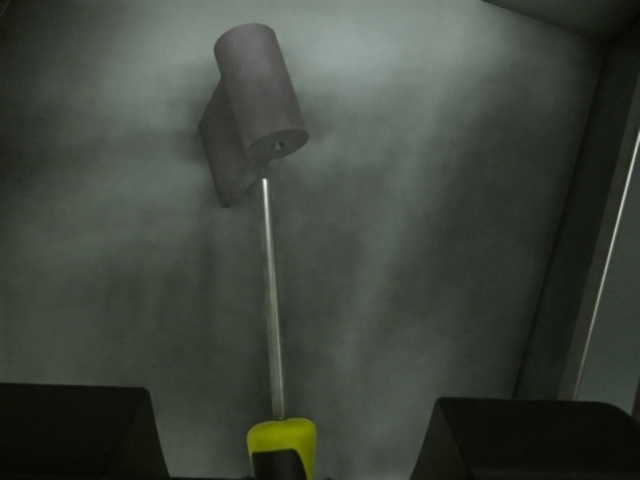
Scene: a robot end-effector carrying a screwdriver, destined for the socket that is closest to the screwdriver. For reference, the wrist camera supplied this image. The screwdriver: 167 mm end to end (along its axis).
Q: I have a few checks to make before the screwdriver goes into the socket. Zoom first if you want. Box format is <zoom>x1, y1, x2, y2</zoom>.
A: <zoom>220, 100, 350, 230</zoom>
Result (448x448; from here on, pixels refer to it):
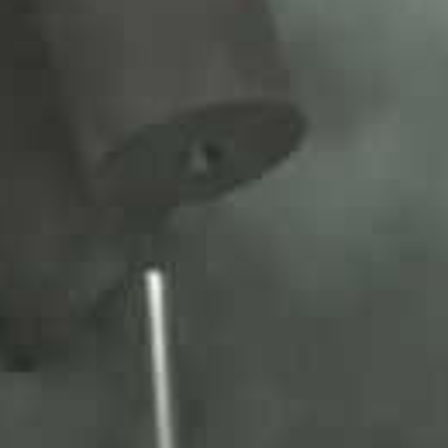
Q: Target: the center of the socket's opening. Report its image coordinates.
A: (198, 157)
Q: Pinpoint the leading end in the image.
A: (151, 273)
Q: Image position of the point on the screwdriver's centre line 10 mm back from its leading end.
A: (159, 368)
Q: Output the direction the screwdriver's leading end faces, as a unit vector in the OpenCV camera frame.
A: [-0.10, -0.96, 0.28]
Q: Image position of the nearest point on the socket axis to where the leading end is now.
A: (220, 224)
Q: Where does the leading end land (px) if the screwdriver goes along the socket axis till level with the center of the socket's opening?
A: (131, 209)
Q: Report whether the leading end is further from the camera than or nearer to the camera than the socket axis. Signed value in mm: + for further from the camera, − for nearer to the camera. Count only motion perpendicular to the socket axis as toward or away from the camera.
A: 7
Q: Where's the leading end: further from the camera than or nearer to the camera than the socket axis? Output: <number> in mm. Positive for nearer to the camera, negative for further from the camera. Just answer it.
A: -7
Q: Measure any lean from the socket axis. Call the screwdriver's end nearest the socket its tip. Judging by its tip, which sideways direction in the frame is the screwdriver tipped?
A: Right
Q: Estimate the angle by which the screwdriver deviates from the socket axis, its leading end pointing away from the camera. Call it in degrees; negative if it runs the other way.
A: 4
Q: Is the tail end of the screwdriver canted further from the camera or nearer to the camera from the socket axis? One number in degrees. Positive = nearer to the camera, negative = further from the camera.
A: 4
